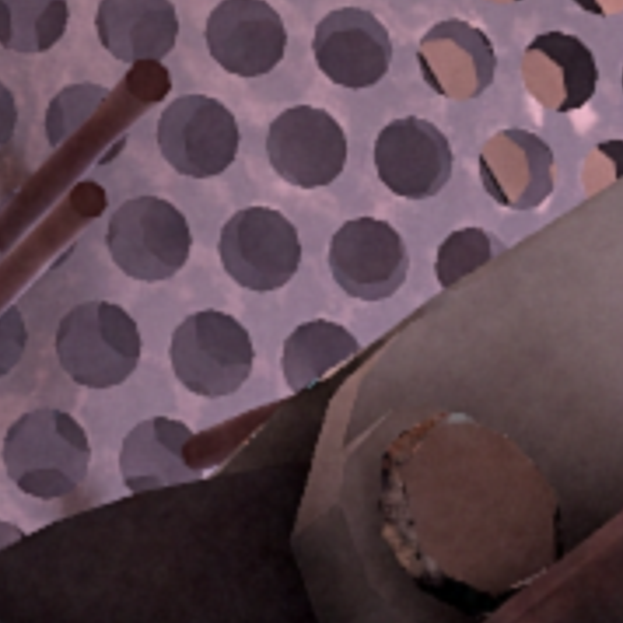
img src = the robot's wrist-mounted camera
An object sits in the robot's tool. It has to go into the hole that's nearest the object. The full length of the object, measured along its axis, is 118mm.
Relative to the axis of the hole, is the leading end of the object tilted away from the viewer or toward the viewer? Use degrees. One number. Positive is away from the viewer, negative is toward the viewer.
-2

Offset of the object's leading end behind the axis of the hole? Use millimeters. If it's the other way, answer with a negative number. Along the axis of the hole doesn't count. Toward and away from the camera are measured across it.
-3.0

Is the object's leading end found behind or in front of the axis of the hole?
In front

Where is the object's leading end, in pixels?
(200, 453)

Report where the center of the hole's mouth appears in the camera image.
(162, 462)

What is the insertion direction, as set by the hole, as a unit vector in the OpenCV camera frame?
[-0.29, 0.26, 0.92]

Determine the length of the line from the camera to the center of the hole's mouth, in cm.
26.6 cm

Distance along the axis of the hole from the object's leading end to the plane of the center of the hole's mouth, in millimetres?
19.1 mm

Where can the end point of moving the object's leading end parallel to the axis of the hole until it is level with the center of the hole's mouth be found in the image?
(134, 479)

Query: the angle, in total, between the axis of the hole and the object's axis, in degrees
2
